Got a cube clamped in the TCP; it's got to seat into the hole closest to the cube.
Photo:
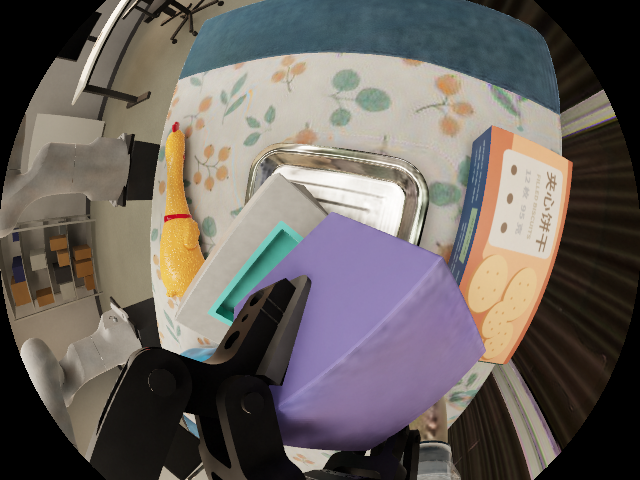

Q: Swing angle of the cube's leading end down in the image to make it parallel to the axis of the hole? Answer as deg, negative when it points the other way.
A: 3
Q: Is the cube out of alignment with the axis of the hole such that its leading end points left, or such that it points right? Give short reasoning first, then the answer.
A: Leading end at (327, 299)
50 mm back along its center line: (370, 361)
If it were straight, that would be at (382, 353)
The difference has a component of 11.0 px left
At about 2.37 px/mm, that's 11.0 / 2.37 = 4.6 mm
Its rear end leans asin(4.6 / 50) = 5° that way, so its leading end points right
Answer: right
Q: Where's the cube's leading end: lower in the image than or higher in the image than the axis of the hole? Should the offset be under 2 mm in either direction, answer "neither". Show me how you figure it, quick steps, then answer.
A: Leading end at (327, 299), hole at (288, 299)
Gap along the axis ≈ 33.1 mm
Pushed straight in, it lands at (306, 278)
Its miss has a component of 18.4 px up in the image
Scale that way ≈ 1.34 px/mm
Offset = 18.4 / 1.34 = 13.7 mm
Answer: higher
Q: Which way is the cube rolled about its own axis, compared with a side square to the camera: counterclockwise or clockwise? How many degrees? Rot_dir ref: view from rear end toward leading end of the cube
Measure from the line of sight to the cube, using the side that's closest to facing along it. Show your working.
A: Across its leading end, its midline runs from (285, 340) to (370, 253)
Square to the camera, that would run from (275, 332) to (377, 264)
So it's rolled about 15° counterclockwise
Answer: 15° counterclockwise
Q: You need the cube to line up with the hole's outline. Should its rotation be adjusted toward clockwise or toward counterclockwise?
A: It should be adjusted toward counterclockwise.
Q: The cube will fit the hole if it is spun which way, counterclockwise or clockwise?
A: counterclockwise
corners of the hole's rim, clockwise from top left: (278, 225), (353, 284), (297, 353), (215, 312)
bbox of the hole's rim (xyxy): [215, 225, 353, 353]
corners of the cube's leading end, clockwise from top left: (328, 206), (401, 287), (326, 361), (233, 307)
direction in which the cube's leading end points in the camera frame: [-0.30, -0.25, 0.92]
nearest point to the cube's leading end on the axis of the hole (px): (304, 325)
